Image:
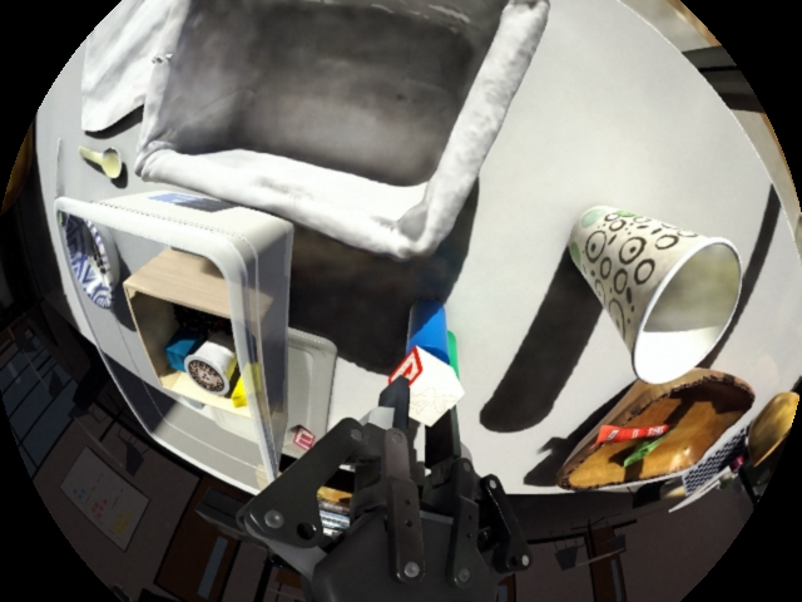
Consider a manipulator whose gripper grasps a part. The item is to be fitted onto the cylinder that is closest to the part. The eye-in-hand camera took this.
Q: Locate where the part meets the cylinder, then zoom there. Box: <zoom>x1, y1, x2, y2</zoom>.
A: <zoom>350, 310, 480, 440</zoom>
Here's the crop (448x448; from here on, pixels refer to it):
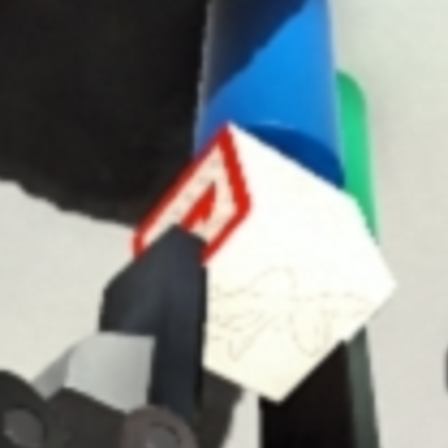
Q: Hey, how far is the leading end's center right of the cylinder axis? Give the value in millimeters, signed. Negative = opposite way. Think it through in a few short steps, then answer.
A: Leading end at (243, 218), cylinder at (268, 183)
Gap along the axis ≈ 7.5 mm
Pushed straight on, it lands at (245, 191)
Its miss has a component of 22.3 px left
Scale that way ≈ 5.22 px/mm
Offset = 22.3 / 5.22 = 4.3 mm
=> -4.3
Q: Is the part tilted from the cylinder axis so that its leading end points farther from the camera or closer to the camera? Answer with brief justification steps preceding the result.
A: If it were straight, the part would be seen about 45° from end-on
It's seen about 33° from end-on
Its back end leans 45 - 33 = 12° closer to the camera, so its leading end points farther from the camera
=> Farther
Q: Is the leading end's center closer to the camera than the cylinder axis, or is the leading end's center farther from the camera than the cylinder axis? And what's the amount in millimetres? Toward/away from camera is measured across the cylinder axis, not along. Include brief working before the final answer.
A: Leading end at (243, 218), cylinder at (268, 183)
Gap along the axis ≈ 7.5 mm
Pushed straight on, it lands at (245, 191)
Its miss has a component of 8.7 px farther from the camera
Scale that way ≈ 3.78 px/mm
Offset = 8.7 / 3.78 = 2.3 mm
=> Farther, 2.3 mm
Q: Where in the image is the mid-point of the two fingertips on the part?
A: (238, 304)
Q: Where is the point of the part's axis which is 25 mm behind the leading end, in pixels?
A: (265, 297)
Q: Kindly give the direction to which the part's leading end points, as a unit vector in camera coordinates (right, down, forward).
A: [-0.08, -0.30, 0.95]
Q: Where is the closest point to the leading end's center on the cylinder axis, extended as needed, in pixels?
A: (267, 211)
